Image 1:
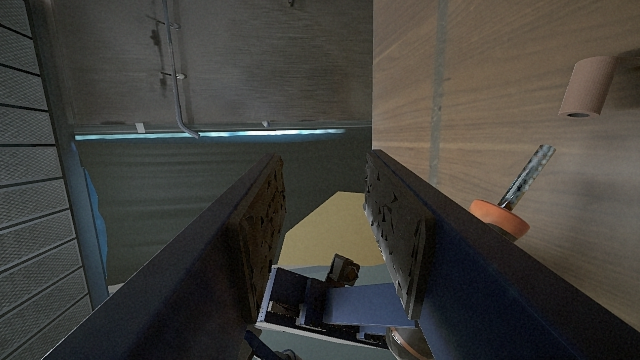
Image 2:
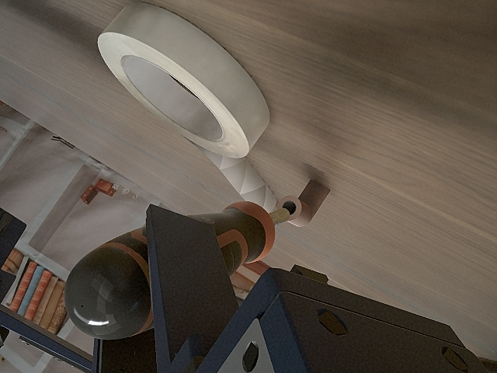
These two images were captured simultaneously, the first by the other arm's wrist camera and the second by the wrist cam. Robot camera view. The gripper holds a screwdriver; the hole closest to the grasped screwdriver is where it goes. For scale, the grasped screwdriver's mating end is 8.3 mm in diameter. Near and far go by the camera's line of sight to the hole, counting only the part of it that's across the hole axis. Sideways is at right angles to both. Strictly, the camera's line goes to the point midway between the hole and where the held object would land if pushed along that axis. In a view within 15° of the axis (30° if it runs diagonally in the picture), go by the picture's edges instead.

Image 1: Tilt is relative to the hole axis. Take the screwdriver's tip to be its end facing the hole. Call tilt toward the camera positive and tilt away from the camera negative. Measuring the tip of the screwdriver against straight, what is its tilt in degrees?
-15°
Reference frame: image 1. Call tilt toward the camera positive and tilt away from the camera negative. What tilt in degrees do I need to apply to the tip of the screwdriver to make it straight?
+15°
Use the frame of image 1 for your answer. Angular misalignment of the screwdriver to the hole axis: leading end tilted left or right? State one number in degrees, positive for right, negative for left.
13
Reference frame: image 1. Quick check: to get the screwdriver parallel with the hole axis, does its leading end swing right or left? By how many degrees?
13° left
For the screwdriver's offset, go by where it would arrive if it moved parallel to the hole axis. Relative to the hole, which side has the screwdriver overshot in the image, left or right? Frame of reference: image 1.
Left
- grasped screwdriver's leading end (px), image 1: (548, 147)
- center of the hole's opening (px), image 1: (577, 115)
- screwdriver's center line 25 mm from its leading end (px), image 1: (524, 180)
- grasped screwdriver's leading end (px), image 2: (283, 214)
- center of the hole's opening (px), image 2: (289, 207)
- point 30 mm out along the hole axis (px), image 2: (275, 200)
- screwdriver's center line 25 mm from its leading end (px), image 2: (266, 222)
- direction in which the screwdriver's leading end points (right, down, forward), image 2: [0.44, -0.12, 0.89]
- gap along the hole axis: 21.4 mm
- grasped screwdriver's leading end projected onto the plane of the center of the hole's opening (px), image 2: (292, 219)
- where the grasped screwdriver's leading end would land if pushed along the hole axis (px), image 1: (559, 114)
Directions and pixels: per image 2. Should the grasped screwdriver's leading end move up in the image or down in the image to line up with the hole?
up
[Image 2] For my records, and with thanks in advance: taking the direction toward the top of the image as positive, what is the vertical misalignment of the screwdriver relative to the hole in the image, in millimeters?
-5.5 mm
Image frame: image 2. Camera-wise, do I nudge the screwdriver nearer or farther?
farther
